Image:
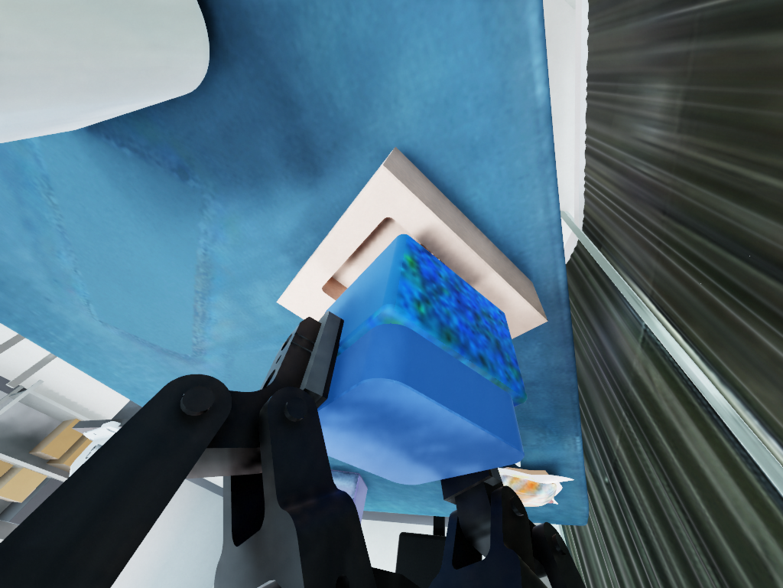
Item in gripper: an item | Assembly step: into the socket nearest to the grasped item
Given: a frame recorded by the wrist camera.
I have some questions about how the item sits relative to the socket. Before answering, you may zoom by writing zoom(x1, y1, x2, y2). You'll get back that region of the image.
zoom(200, 100, 680, 580)
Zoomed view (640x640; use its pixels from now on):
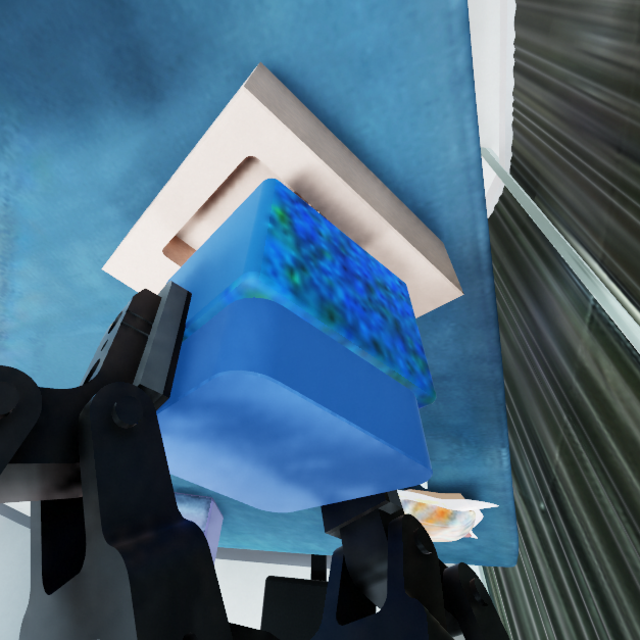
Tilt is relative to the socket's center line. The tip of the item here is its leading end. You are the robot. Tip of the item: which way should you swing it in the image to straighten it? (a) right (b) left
a
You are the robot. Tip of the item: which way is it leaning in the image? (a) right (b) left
b
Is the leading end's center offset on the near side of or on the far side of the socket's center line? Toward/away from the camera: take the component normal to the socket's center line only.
near side
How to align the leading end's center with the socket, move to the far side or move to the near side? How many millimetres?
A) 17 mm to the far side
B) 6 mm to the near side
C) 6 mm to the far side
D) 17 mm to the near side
C
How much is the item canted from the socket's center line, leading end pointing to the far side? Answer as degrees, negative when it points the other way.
-1
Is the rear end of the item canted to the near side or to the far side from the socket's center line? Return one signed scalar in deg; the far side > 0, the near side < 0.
1
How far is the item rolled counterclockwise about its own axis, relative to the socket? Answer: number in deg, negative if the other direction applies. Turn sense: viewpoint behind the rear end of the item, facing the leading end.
1
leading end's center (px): x=280, y=285
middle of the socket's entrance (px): x=260, y=255
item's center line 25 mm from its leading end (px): x=274, y=341
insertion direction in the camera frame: [0.16, -0.62, 0.77]
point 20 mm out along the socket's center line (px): x=252, y=287
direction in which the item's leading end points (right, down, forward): [0.12, -0.65, 0.75]
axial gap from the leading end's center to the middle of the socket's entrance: 23 mm
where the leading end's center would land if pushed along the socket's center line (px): x=286, y=248
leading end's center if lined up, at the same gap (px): x=251, y=292
